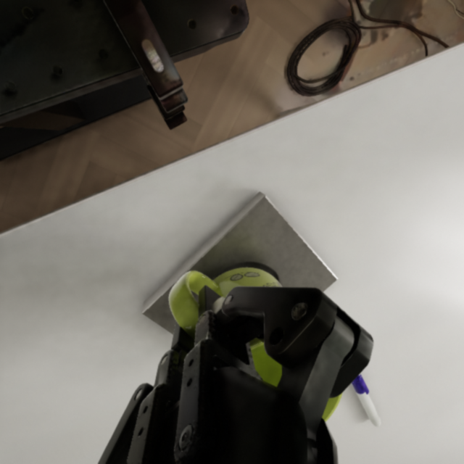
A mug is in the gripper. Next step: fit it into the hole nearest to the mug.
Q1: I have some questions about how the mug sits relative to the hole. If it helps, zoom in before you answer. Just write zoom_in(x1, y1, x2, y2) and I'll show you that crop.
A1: zoom_in(120, 220, 350, 450)
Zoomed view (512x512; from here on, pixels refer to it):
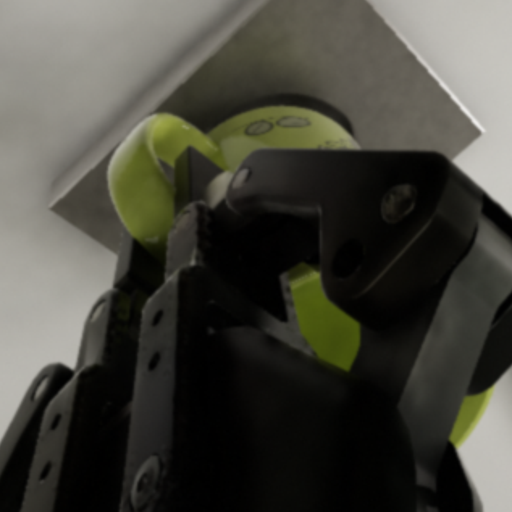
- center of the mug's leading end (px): [272, 197]
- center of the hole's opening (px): [276, 178]
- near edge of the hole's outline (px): [244, 102]
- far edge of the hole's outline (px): [304, 245]
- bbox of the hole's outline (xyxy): [182, 93, 363, 254]
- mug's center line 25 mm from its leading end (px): [286, 233]
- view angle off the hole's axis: 37°
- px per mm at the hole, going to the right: 2.2
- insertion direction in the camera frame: [-0.20, -0.33, 0.92]
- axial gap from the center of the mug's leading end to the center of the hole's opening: 23 mm
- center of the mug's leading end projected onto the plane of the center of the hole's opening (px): [260, 167]

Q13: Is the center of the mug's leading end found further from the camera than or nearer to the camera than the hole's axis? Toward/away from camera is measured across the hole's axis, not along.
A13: nearer

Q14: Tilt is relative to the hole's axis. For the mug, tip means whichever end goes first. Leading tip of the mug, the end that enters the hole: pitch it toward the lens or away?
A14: Toward the lens
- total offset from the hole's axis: 10 mm
